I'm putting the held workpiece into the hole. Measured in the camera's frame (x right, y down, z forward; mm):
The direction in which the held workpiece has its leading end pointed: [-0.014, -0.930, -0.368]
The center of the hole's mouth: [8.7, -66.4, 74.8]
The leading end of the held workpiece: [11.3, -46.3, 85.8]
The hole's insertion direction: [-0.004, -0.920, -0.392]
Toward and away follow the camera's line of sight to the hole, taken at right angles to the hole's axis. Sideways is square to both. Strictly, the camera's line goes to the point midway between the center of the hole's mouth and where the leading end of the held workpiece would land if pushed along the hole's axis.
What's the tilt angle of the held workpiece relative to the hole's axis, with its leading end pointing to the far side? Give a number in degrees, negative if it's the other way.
1

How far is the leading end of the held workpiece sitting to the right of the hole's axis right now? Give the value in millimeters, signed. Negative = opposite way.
2.3

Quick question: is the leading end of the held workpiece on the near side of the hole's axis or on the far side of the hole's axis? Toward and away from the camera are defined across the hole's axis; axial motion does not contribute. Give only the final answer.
far side

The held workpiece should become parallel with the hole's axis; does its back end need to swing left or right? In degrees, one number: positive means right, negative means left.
-1
